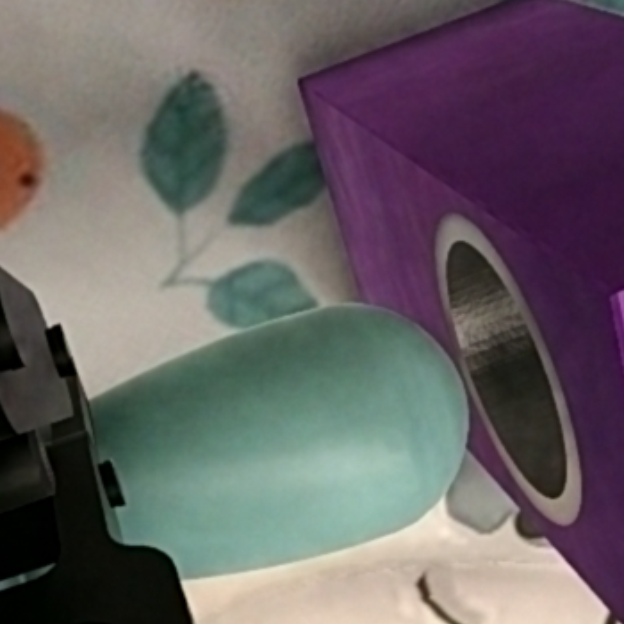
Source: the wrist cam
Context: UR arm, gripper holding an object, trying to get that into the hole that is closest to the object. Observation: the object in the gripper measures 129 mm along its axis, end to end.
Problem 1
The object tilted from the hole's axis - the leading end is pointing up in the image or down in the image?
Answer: Down

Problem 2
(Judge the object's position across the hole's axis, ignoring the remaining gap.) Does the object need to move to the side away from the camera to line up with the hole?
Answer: Yes

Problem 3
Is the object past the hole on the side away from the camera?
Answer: No

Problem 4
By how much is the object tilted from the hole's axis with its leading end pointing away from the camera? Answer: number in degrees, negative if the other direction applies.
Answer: 0

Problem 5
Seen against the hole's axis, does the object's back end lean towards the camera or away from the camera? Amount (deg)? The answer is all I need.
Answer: 0°
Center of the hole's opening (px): (503, 371)
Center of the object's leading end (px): (461, 389)
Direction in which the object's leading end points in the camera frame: [0.96, -0.29, 0.04]
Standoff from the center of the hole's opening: 6.9 mm
